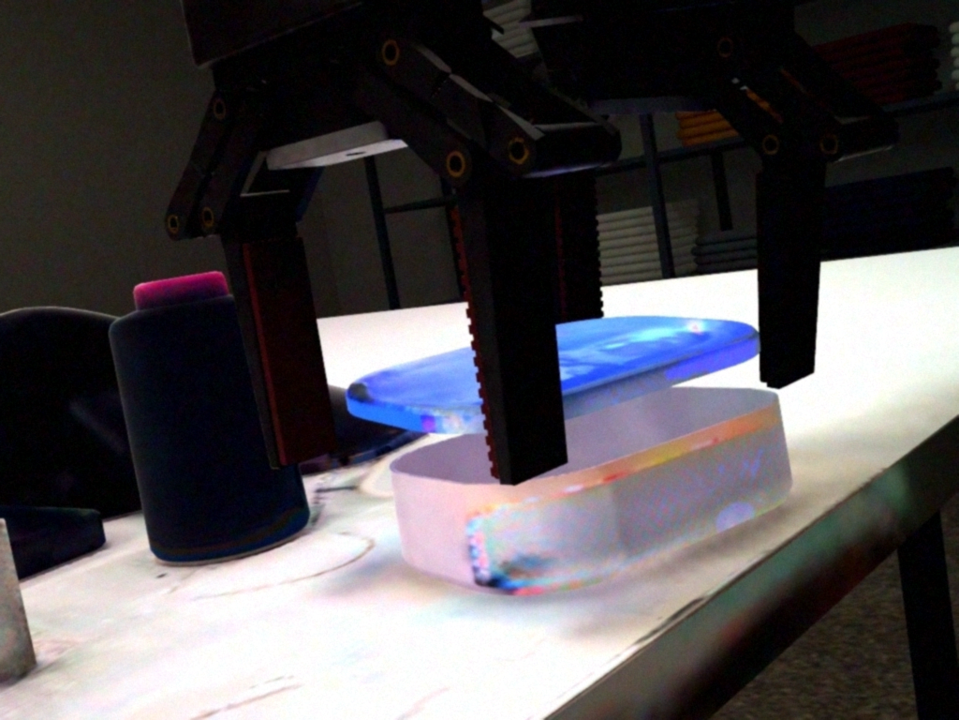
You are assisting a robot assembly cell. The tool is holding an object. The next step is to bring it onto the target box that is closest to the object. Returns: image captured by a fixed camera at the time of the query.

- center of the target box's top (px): (585, 428)
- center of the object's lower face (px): (556, 374)
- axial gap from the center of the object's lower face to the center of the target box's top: 20.4 mm
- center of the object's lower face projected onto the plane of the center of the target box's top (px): (566, 434)
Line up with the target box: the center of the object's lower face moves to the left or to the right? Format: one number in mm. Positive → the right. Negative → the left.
6.8
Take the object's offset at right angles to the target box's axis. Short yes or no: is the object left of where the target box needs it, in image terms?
Yes
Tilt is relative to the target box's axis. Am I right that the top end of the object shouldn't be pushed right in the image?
Yes
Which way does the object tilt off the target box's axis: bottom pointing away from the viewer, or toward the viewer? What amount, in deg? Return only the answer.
away, 4.0°
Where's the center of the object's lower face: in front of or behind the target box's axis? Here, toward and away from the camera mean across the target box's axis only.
in front
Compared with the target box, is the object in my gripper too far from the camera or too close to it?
It's too close to the camera.
